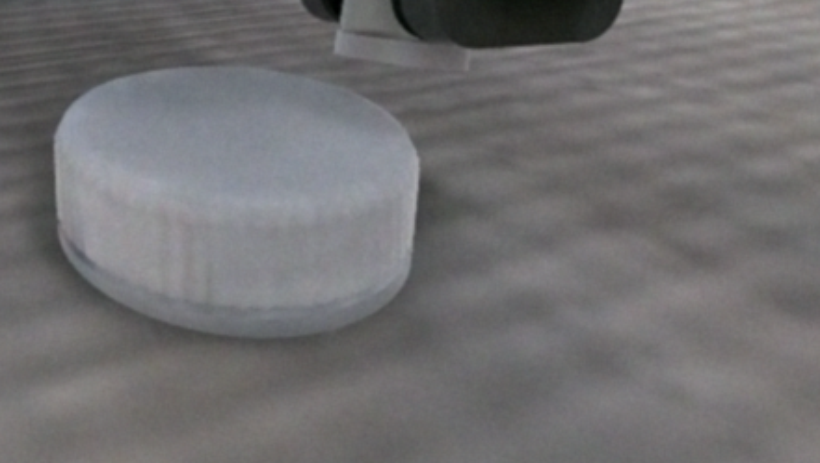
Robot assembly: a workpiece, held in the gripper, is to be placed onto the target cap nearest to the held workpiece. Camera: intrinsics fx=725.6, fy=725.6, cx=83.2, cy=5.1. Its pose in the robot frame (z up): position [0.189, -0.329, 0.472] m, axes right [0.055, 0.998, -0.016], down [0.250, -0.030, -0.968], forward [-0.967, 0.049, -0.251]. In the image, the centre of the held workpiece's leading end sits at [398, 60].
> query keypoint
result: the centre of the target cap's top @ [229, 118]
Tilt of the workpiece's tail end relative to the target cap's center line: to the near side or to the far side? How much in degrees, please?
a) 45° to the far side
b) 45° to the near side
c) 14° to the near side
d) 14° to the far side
d

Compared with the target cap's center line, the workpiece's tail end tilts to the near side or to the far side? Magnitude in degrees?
far side, 14°

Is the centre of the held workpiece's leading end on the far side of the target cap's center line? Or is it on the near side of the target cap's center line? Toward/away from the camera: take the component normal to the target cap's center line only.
far side

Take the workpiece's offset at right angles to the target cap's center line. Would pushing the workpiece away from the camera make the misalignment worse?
Yes

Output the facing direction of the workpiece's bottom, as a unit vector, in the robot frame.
[0.21, -0.13, -0.97]

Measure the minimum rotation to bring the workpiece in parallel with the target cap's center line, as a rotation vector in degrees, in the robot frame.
[8, 12, 0]

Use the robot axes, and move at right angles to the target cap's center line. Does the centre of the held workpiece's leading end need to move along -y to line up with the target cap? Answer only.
yes

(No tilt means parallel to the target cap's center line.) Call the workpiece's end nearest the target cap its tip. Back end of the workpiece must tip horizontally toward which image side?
Left
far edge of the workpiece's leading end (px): [392, 56]
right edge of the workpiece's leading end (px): [467, 69]
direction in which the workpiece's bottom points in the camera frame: [-0.11, 0.99, 0.04]
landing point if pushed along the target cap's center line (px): [394, 99]
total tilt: 14°
